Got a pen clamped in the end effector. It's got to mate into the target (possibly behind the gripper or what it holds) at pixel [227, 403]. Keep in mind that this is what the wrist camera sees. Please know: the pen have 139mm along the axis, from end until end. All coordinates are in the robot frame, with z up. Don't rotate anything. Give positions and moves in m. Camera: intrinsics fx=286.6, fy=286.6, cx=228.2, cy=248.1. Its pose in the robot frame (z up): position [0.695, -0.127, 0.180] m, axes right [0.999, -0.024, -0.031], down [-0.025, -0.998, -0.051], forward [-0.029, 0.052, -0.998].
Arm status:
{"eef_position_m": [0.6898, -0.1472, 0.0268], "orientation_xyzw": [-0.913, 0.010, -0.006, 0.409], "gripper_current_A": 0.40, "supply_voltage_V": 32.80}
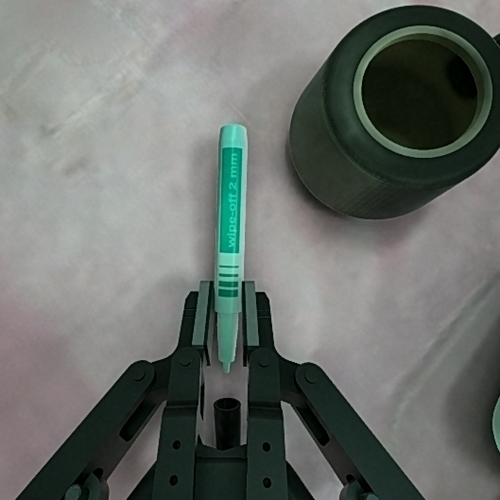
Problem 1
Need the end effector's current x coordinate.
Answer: 0.6898 m
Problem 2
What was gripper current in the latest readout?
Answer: 0.40 A
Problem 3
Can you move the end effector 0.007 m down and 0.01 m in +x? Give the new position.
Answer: [0.6998, -0.1472, 0.0198]
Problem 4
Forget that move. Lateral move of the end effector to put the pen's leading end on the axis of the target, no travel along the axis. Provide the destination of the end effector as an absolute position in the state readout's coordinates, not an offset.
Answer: [0.6898, -0.1472, 0.0251]
